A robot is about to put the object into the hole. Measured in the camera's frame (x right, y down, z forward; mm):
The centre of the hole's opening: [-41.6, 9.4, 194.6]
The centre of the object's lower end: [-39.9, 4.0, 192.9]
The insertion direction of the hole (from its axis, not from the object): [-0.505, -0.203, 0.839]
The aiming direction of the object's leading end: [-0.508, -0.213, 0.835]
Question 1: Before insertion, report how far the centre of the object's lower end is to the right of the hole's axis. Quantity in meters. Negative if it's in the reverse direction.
0.0013
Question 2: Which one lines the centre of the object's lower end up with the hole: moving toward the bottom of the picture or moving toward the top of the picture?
down
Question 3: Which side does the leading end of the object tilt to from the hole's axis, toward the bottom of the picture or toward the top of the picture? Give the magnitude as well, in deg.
up, 1°
